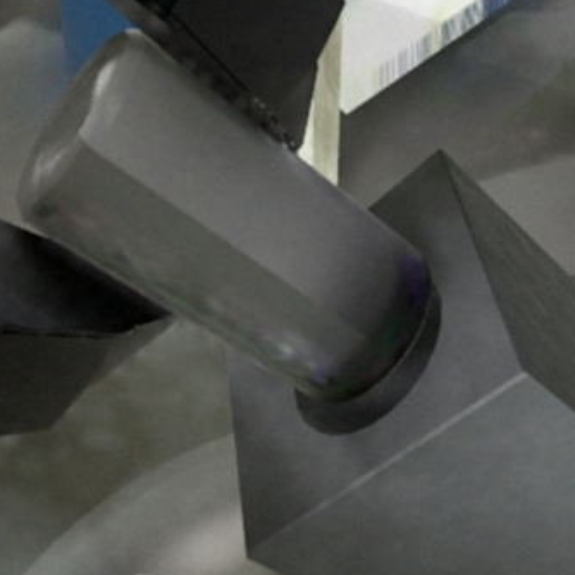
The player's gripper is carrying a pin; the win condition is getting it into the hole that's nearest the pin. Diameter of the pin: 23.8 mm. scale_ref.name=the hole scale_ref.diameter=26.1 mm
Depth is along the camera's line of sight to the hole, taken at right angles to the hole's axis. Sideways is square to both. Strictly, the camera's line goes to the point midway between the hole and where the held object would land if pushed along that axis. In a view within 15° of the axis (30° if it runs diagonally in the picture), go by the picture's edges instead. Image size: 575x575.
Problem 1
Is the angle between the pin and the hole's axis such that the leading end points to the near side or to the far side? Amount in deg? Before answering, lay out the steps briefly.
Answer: If it were straight, the pin would be seen about 53° from end-on
It's seen about 57° from end-on
Its rear end leans 57 - 53 = 4° to the far side, so its leading end points to the near side
Final answer: 4° to the near side
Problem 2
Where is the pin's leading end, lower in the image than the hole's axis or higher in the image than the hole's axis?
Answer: higher
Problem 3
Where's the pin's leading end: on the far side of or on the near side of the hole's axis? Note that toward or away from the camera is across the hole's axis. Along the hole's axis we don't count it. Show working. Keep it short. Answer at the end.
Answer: Leading end at [367, 327], hole at [363, 348]
Gap along the axis ≈ 2.5 mm
Pushed straight in, it lands at [379, 336]
Its miss has a component of 5.2 px to the near side
Scale that way ≈ 4.45 px/mm
Offset = 5.2 / 4.45 = 1.2 mm
Final answer: near side
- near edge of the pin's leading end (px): [410, 358]
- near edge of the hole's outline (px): [414, 386]
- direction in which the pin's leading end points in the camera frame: [0.74, 0.41, 0.53]
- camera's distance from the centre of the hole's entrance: 12.9 cm
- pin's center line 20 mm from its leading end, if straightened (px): [261, 249]
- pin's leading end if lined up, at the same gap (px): [351, 340]
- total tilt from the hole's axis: 4°
